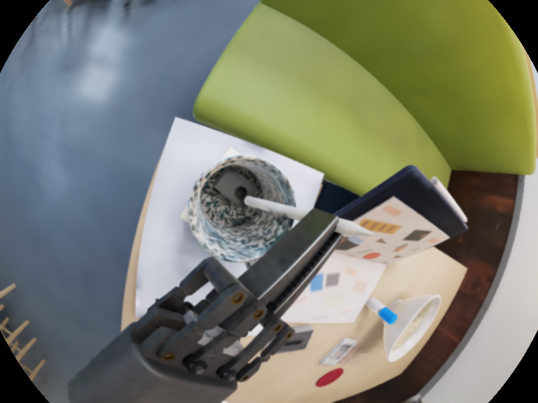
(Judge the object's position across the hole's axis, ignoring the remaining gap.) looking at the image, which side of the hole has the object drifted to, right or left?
right
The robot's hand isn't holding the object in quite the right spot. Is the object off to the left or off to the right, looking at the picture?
It's off to the right.
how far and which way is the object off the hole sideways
5.0 mm right
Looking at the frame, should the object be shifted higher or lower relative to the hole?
Higher
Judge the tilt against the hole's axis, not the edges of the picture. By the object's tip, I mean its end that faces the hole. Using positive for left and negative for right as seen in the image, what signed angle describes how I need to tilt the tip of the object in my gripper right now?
-22.0°
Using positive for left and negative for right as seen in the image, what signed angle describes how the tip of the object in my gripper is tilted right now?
22.0°
